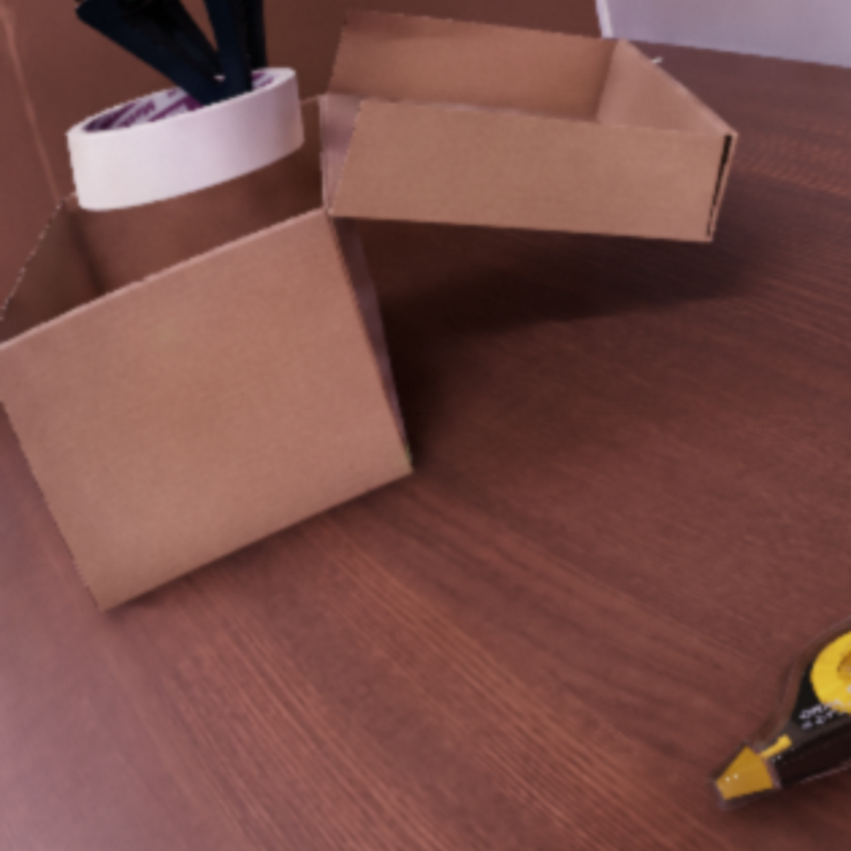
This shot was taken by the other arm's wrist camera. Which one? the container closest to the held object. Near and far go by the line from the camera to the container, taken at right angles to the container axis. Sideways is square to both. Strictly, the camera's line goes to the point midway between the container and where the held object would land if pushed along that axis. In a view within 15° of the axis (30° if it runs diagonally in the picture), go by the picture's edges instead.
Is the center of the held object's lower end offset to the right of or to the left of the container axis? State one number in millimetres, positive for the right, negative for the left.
11
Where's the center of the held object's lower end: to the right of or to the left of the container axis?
right
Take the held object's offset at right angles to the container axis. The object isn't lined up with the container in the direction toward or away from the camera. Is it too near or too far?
Too near
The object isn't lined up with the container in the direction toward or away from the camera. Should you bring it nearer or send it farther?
Farther
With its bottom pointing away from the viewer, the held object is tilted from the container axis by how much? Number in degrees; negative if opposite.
-2
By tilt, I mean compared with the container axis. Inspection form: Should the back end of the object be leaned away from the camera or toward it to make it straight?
The back end should be leaned 2° toward the camera.
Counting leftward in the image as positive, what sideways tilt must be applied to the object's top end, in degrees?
7°
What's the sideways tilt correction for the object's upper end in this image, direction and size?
Left, 7°
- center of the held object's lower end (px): (190,169)
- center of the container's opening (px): (171,201)
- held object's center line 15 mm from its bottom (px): (184,128)
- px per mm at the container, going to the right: 2.5
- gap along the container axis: 13 mm
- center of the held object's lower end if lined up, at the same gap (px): (161,168)
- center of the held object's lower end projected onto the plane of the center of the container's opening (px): (201,202)
